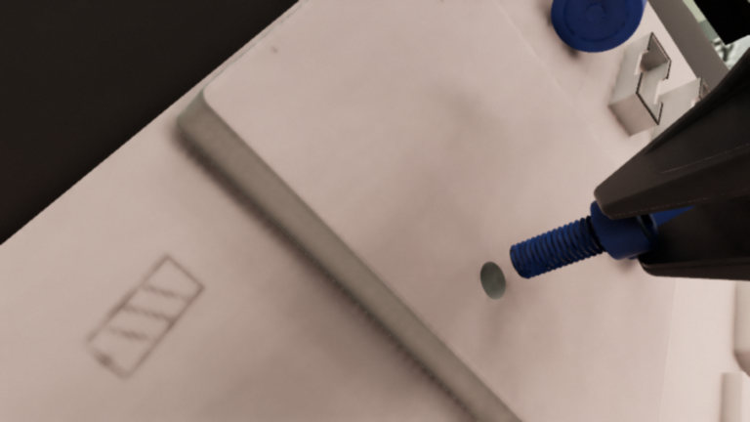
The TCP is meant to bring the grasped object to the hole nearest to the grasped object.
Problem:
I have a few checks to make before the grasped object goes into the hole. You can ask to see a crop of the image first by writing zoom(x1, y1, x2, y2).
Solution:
zoom(380, 150, 610, 380)
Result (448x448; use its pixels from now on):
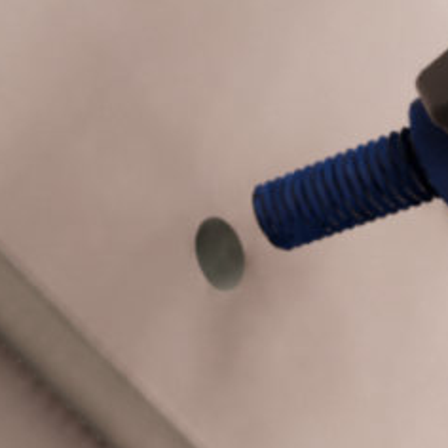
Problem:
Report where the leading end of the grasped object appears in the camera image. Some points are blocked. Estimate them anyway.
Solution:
(271, 218)
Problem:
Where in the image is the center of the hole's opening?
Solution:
(221, 254)
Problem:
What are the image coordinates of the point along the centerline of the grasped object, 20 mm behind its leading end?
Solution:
(436, 158)
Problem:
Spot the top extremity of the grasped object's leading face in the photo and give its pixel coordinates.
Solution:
(258, 184)
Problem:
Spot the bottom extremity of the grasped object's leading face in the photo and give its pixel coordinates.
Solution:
(284, 253)
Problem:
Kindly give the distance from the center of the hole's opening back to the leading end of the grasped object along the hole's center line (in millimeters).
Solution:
8.8 mm
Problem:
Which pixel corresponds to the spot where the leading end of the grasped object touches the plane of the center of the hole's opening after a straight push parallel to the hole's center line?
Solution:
(212, 233)
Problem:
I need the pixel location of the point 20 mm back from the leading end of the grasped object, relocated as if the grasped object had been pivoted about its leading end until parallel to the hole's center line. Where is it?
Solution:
(429, 176)
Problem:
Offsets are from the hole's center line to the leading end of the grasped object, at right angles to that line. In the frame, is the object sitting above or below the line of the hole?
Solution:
Above
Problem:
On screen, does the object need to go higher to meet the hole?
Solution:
No
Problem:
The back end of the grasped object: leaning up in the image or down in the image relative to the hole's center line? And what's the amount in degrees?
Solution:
up, 4.8°
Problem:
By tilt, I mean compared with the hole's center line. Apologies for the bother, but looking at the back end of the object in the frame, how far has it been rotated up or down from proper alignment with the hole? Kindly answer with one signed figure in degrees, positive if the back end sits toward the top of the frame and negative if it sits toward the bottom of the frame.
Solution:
+4.8°
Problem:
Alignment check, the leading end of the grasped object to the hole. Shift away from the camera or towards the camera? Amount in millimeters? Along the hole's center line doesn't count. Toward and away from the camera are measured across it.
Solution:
away, 0.6 mm
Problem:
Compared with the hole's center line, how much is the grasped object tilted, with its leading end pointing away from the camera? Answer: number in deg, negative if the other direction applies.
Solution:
-9.4
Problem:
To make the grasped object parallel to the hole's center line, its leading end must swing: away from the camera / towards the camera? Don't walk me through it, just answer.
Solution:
away
